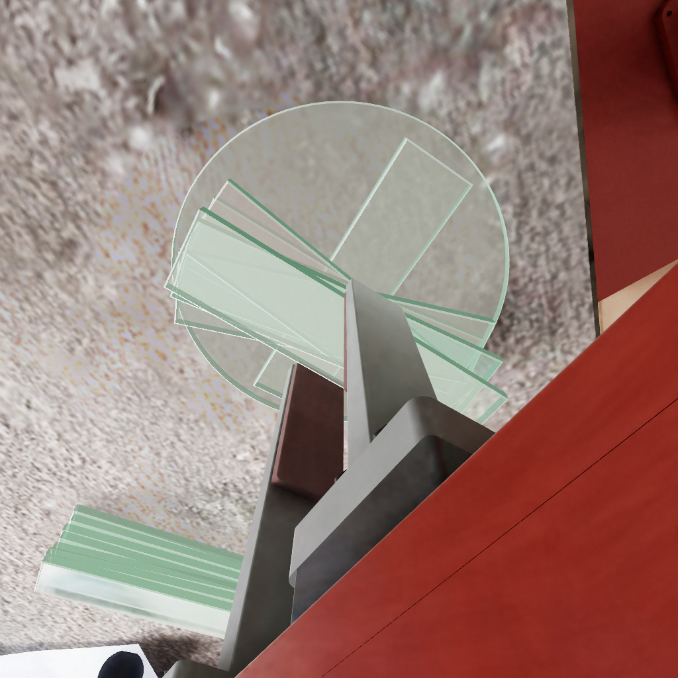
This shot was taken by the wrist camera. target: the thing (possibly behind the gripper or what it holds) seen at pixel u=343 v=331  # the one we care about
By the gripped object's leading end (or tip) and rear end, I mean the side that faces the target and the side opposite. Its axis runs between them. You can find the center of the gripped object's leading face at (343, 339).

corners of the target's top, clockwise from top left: (193, 219), (504, 361), (459, 417), (168, 297)
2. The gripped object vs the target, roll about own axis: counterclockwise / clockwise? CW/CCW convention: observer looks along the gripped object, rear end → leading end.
clockwise
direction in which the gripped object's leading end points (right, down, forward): [0.06, -0.45, 0.89]
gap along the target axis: 6.3 mm
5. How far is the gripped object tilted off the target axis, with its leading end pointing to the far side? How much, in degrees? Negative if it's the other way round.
+2
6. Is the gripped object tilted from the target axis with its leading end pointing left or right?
right
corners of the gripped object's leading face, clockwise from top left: (203, 206), (505, 392), (452, 444), (168, 282)
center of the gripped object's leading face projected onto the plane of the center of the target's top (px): (343, 331)
